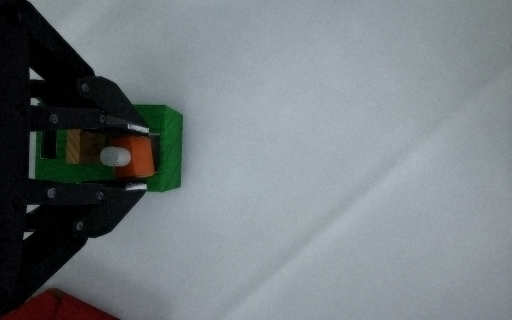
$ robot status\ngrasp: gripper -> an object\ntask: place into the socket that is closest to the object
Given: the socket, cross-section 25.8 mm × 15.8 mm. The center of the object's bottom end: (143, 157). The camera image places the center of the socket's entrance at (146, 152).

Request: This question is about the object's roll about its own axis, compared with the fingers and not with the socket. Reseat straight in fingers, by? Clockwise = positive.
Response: +10°
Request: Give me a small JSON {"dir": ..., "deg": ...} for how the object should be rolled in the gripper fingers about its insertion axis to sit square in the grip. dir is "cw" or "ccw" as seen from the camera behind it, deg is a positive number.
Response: {"dir": "cw", "deg": 10}
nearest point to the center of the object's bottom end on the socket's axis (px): (143, 152)
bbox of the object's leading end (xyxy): [130, 138, 155, 177]
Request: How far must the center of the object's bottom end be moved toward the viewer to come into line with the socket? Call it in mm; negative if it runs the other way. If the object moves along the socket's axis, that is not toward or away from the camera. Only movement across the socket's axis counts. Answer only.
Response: 0
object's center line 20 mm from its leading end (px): (126, 157)
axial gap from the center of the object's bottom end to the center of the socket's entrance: 4 mm
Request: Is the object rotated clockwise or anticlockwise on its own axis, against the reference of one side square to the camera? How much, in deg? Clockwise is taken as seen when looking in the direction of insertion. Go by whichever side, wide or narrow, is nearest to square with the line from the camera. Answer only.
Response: 11° anticlockwise
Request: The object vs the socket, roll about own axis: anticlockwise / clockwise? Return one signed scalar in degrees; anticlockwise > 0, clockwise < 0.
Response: 10
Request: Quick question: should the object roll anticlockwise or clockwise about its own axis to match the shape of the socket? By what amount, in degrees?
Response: 10° clockwise
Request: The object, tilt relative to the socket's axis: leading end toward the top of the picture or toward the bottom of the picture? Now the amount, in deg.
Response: 0°
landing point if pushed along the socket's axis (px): (146, 158)
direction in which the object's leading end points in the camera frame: [0.06, 0.01, 1.00]
